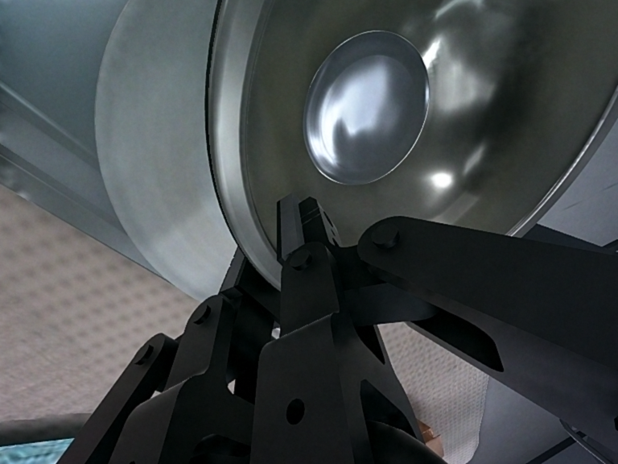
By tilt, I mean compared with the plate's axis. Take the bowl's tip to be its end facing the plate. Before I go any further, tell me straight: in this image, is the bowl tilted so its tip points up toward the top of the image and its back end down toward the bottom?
Yes

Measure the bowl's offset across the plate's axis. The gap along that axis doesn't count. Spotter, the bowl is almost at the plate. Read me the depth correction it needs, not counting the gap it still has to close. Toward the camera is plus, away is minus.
+10.6 mm

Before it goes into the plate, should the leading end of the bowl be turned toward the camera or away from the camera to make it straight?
away

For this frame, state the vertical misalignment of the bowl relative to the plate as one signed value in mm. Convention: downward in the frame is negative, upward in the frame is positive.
+31.6 mm
